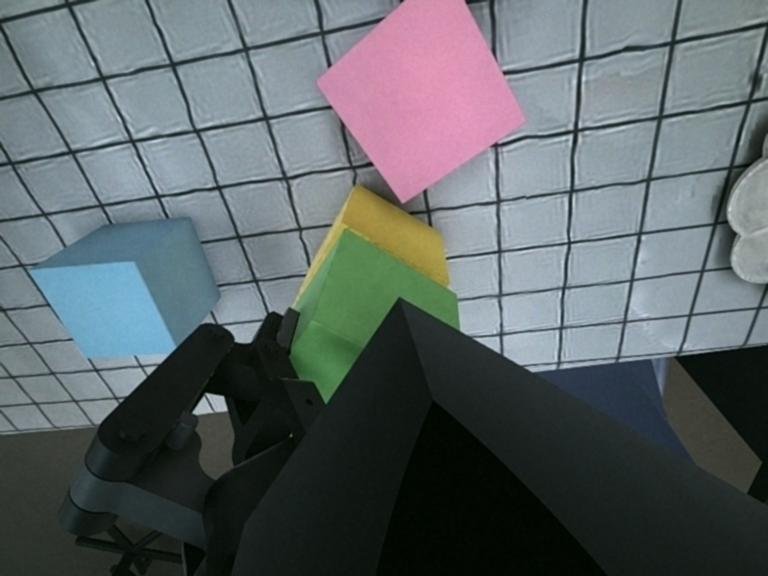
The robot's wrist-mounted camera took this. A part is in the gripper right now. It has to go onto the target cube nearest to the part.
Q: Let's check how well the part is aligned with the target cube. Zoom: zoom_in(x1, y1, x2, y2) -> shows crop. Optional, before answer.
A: zoom_in(240, 120, 530, 410)
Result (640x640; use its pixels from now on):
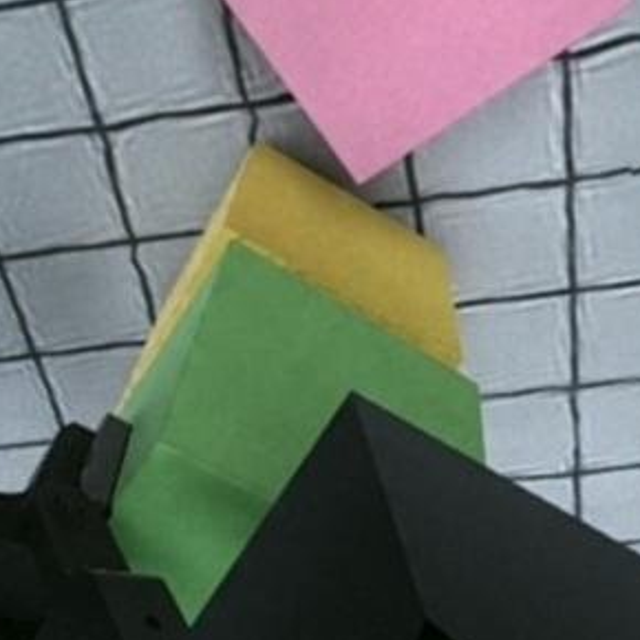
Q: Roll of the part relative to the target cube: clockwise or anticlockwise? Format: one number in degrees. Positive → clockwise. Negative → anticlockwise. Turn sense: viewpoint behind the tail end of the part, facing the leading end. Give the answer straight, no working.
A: 2
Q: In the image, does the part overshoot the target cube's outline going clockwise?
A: Yes.
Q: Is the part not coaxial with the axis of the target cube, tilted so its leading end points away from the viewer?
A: no
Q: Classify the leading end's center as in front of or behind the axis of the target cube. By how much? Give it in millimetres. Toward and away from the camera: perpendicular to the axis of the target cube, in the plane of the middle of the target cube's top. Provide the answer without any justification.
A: in front, 4 mm
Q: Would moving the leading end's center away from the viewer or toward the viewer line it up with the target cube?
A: away
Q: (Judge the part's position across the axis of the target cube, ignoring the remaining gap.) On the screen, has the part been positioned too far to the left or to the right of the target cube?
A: It has been positioned too far to the right.
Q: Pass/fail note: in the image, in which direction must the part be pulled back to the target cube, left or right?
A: Left
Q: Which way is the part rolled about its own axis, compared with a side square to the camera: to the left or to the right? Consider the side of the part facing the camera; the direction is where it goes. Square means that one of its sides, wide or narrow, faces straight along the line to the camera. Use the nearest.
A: right
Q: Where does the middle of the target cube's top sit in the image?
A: (279, 396)
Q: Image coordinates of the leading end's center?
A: (283, 408)
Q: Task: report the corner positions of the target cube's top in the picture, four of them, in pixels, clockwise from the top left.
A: (220, 224), (466, 361), (326, 535), (106, 428)
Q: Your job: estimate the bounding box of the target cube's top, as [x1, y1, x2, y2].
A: [106, 224, 466, 535]
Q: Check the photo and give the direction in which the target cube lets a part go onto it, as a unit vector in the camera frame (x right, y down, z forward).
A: [0.06, -0.52, 0.85]
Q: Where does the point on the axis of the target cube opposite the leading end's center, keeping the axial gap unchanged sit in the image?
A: (274, 421)
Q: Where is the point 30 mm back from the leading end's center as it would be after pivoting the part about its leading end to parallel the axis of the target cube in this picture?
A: (270, 483)
